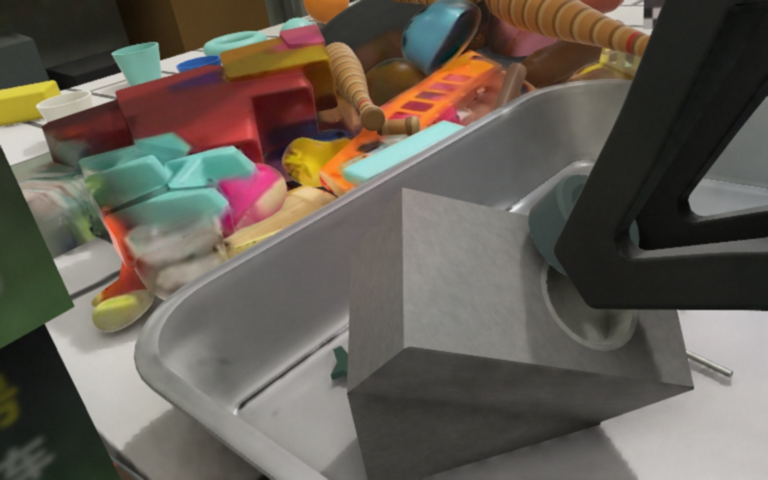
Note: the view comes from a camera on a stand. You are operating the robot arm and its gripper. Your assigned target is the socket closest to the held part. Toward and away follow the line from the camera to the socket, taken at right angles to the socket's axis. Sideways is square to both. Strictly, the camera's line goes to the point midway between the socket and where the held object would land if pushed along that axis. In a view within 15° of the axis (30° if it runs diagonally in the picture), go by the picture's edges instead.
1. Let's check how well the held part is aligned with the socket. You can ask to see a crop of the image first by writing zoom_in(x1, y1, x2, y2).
zoom_in(370, 80, 690, 400)
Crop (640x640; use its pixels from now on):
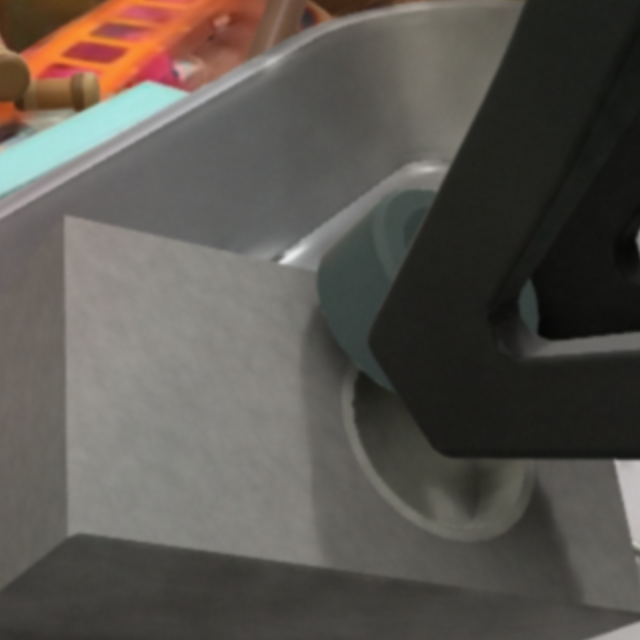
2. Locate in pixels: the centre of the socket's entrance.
(440,430)
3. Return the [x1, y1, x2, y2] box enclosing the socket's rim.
[352, 338, 524, 528]
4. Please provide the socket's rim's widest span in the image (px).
209
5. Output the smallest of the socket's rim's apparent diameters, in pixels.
146
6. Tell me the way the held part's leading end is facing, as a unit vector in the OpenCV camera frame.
[-0.45, 0.54, 0.72]
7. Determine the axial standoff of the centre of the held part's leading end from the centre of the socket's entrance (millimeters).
3
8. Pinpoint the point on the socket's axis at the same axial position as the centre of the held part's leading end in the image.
(456,420)
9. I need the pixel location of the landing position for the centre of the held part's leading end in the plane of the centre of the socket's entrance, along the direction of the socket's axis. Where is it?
(378,333)
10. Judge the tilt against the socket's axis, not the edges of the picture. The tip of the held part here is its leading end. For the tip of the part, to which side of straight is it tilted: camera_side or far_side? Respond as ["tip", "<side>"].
["tip", "camera_side"]
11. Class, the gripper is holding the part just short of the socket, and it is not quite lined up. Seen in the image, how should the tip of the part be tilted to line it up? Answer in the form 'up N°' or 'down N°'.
up 3°
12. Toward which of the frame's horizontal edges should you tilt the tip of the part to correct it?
Toward the top edge
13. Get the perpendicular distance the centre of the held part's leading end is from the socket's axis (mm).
12
